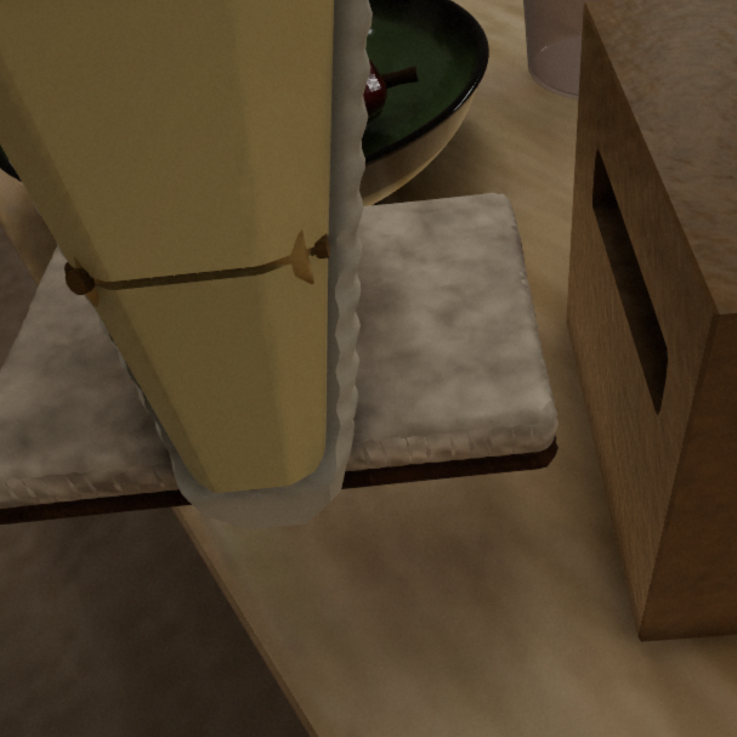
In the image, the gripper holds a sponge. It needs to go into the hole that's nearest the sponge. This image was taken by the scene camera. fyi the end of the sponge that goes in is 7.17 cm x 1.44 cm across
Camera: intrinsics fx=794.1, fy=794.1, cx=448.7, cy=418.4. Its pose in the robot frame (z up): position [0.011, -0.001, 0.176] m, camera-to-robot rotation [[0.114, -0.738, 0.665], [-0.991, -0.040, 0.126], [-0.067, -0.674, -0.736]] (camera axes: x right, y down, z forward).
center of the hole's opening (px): [623, 266]
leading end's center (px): [535, 312]
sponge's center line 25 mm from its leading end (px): [412, 325]
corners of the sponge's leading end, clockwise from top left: [513, 191], [563, 414], [562, 463], [515, 239]
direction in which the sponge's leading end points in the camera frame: [0.99, -0.11, -0.02]
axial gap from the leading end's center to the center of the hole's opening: 21 mm
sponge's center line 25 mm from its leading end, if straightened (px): [412, 322]
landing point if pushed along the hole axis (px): [636, 303]
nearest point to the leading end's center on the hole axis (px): [527, 274]

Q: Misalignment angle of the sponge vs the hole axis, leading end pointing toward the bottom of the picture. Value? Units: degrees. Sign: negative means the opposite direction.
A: -1.5

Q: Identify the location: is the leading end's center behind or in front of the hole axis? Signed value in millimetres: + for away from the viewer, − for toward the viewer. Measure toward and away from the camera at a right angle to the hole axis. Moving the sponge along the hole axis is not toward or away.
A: -10

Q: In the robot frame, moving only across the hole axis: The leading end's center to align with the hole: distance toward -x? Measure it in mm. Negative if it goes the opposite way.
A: -13

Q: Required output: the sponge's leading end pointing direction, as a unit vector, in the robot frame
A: [0.18, -0.98, 0.02]

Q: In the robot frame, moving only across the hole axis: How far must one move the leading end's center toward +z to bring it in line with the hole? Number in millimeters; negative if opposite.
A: 0

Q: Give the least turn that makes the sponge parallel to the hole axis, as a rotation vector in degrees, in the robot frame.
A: [1, 0, -1]

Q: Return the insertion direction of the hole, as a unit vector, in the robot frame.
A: [0.16, -0.99, 0.00]
